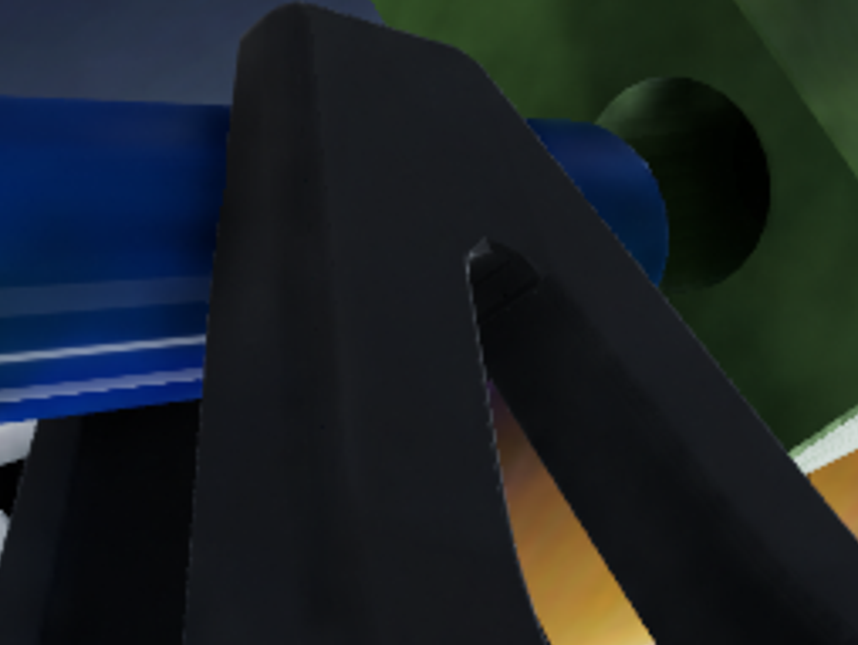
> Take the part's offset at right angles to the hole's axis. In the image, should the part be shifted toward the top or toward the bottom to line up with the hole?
Toward the top
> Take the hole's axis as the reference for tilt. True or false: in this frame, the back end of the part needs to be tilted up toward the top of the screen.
False
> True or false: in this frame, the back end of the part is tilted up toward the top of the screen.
True
